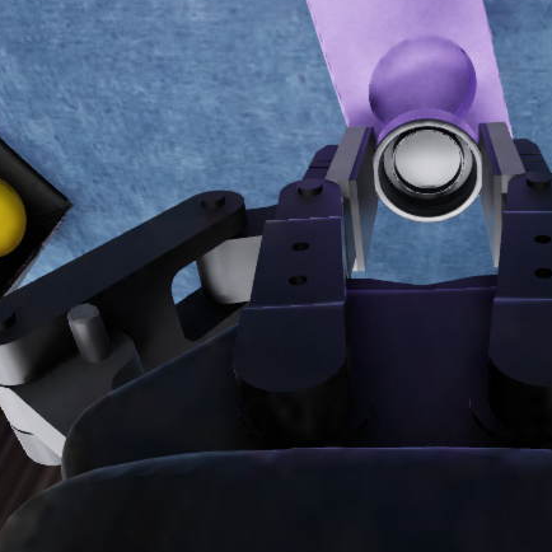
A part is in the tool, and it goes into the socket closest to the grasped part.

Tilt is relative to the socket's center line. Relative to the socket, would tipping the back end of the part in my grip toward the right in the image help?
Yes
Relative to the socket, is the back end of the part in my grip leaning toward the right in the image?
No
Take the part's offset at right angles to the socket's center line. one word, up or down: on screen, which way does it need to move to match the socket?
up
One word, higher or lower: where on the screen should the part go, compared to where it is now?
higher
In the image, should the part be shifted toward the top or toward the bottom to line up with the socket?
Toward the top
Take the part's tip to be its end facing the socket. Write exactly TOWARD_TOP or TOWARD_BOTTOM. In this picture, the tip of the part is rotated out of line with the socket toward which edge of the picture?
TOWARD_BOTTOM
